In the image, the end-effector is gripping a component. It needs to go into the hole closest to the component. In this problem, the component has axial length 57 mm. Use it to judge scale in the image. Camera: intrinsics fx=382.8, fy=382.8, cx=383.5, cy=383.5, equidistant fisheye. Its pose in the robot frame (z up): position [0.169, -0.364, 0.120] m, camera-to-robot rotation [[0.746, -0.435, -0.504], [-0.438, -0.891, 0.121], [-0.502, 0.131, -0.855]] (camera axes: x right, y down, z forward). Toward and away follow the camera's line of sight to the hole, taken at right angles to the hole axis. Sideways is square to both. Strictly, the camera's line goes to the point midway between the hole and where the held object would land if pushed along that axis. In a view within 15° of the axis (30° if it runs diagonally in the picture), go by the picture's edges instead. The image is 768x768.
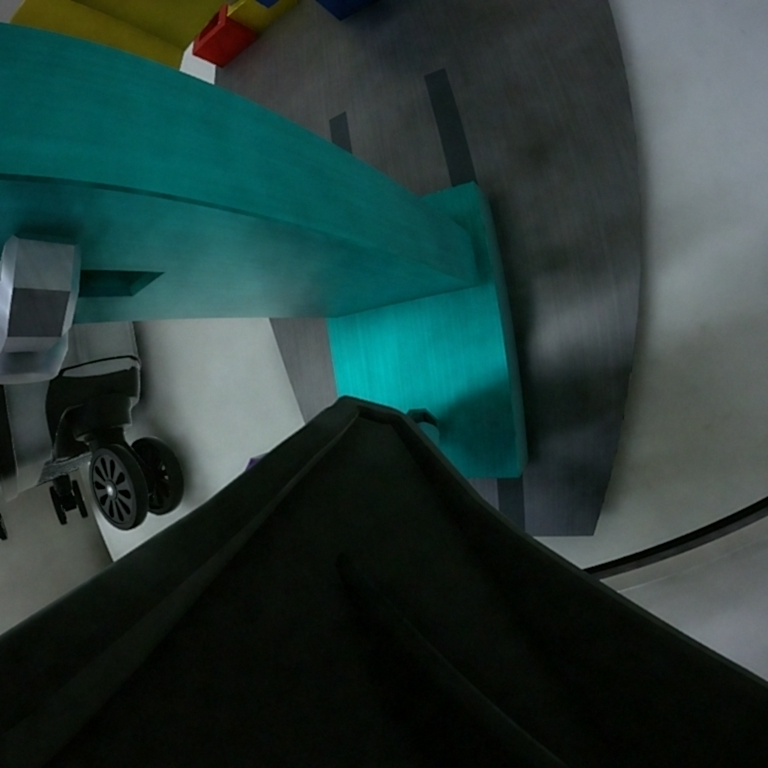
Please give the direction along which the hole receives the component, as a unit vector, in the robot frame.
[0.00, 0.00, -1.00]
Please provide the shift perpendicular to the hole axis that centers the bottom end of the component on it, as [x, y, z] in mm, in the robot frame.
[-2.7, 2.2, 0.0]
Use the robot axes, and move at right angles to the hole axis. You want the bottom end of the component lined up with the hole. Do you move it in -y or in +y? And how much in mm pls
+y, 2 mm
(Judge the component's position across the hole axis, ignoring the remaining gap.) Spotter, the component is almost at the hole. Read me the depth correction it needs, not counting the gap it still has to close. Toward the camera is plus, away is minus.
-3 mm
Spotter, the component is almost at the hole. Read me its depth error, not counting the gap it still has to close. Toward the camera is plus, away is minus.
+3 mm
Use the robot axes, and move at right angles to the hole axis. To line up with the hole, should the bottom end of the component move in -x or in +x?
-x
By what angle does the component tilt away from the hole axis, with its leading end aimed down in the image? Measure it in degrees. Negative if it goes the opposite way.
0.7
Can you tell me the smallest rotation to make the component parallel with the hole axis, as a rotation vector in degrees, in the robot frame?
[1, -1, 0]
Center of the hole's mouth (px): (419, 429)
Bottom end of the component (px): (430, 433)
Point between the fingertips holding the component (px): (290, 451)
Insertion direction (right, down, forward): [0.50, -0.13, 0.86]
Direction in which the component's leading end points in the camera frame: [0.49, -0.11, 0.86]
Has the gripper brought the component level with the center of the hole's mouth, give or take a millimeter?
Yes
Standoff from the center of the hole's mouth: 1 mm
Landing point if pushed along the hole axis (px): (431, 433)
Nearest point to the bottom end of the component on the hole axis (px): (418, 430)
